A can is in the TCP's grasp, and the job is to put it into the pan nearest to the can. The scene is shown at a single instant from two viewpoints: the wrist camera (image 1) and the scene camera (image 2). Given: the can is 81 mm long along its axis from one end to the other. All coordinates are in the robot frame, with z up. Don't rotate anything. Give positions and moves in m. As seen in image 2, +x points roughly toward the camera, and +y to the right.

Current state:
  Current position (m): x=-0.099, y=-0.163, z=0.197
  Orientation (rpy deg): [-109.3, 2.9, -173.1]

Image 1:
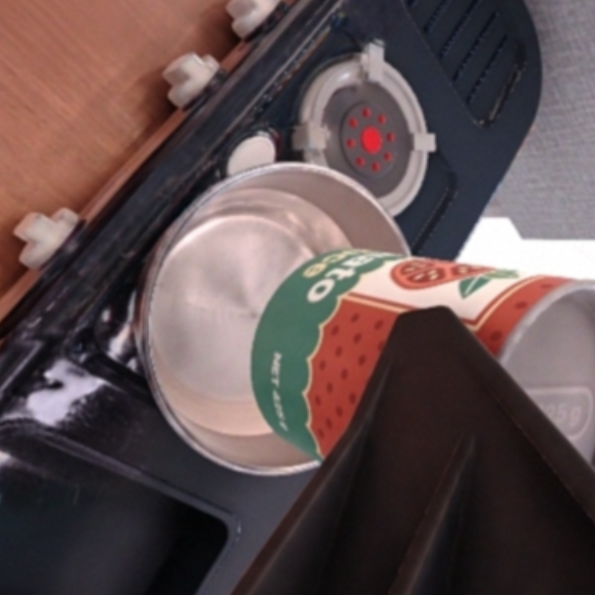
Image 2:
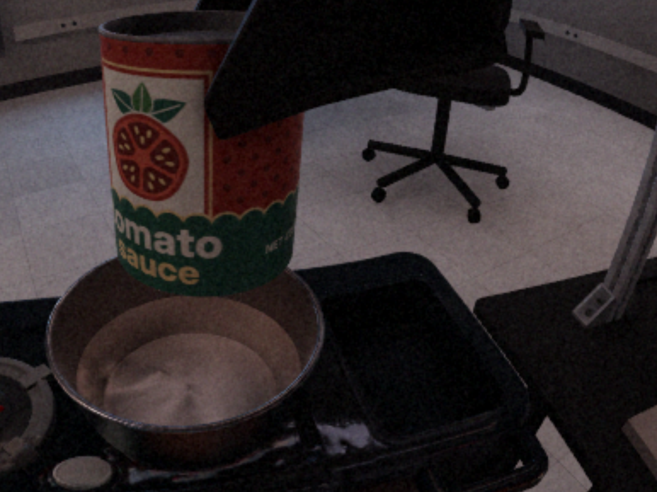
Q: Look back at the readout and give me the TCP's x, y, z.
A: x=-0.099, y=-0.163, z=0.197

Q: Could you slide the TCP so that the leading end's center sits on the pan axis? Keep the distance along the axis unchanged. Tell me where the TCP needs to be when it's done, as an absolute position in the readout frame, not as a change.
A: x=-0.104, y=-0.174, z=0.197
